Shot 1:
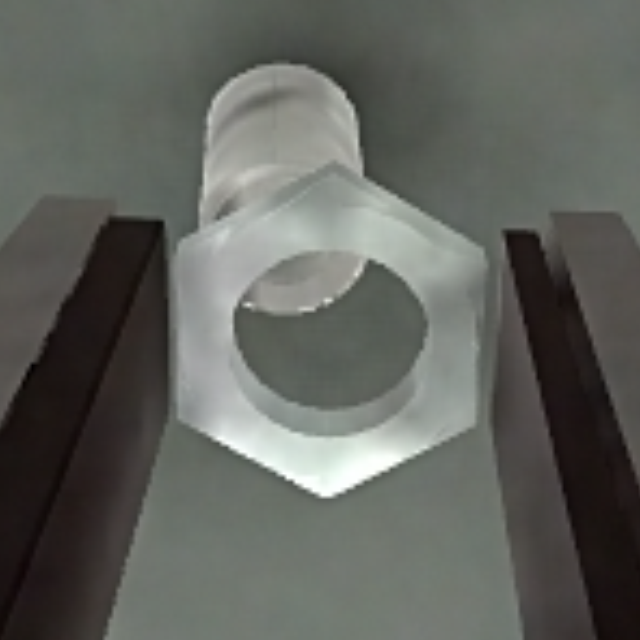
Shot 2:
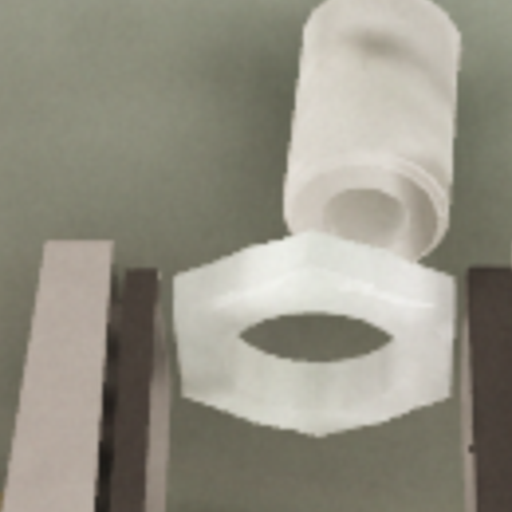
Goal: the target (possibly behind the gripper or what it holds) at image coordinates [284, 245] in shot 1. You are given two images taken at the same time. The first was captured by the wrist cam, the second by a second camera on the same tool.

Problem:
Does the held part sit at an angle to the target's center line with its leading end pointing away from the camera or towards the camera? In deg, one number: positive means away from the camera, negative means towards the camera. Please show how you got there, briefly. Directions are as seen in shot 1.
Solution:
If it were straight, the held part would be seen about 32° from end-on
It's seen about 22° from end-on
Its rear end leans 32 - 22 = 10° towards the camera, so its leading end points away from the camera
So: 10

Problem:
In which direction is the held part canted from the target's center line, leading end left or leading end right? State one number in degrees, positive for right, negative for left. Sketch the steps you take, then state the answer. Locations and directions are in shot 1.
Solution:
Leading end at (330,321)
10 mm back along its center line: (327,395)
If it were straight, that would be at (338,422)
The difference has a component of 9.7 px left
At about 19.36 px/mm, that's 9.7 / 19.36 = 0.5 mm
Its rear end leans asin(0.5 / 10) = 3° that way, so its leading end points right
So: 3

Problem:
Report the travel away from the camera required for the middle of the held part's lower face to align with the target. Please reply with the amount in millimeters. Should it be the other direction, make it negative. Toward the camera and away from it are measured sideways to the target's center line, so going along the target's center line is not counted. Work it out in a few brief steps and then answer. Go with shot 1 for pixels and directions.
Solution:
Shot 1: leading end at (330,321), target at (284,245)
Shot 2: leading end at (316,314), target at (366,219)
Let g be the gap along the axis, d the offset away from shot 1's camera, and s the offset to the right in shot 1
s ≈ 2.6 mm
In shot 1 it looks 4.5 mm out along the axis: 0.48 g + 0.88 d - 0.03 s = 4.5
In shot 2 it looks 6.3 mm out along the axis: 0.7 g - 0.71 d + 0.08 s = 6.3
Solving: g = 9.0 mm, d = 0.3 mm
So: -0.3

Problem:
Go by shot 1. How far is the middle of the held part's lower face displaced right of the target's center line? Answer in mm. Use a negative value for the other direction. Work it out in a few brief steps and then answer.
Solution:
Leading end at (330,321), target at (284,245)
Gap along the axis ≈ 8.9 mm
Pushed straight on, it lands at (325,248)
Its miss has a component of 40.9 px right
Scale that way ≈ 15.77 px/mm
Offset = 40.9 / 15.77 = 2.6 mm
So: 2.6

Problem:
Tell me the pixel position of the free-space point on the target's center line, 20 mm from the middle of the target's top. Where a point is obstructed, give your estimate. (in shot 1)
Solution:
(288,433)

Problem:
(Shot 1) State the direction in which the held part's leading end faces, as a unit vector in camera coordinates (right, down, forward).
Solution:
[-0.05, -0.34, 0.94]

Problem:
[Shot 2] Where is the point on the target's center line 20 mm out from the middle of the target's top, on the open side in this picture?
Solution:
(345,452)

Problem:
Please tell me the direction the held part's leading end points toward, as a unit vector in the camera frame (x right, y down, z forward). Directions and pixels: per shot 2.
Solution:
[-0.01, -0.84, 0.54]

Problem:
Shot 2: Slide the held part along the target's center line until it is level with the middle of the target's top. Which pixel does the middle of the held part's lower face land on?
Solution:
(326,215)

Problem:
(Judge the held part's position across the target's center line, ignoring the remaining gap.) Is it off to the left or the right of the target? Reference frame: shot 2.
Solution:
left
